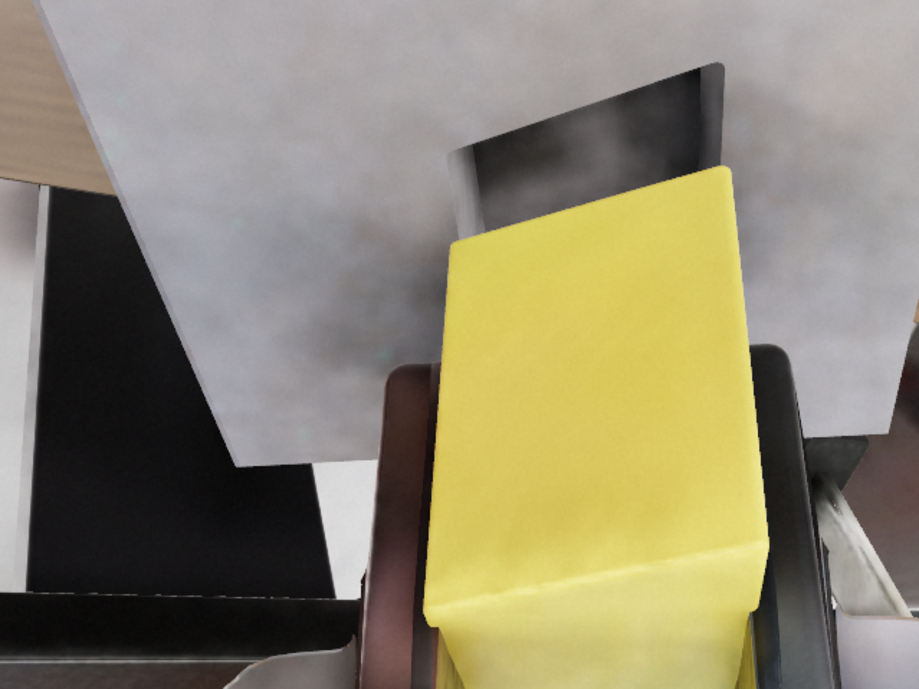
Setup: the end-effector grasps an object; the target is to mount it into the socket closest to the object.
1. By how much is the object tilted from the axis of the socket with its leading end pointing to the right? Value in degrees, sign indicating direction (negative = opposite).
0
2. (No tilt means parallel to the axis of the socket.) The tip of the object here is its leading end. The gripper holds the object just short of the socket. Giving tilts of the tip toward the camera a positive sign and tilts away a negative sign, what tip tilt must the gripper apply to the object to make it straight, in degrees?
-7°
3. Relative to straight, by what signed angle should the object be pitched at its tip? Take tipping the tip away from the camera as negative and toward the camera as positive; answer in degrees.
-7°
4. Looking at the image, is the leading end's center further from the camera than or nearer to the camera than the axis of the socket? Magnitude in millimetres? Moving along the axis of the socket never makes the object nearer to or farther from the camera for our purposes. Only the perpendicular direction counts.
0 mm
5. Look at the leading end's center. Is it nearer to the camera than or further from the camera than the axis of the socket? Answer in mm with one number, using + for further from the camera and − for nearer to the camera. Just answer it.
0
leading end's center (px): [593, 324]
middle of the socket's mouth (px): [589, 253]
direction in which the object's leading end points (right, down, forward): [-0.05, -0.81, 0.58]
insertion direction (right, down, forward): [-0.05, -0.73, 0.68]
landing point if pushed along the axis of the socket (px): [590, 256]
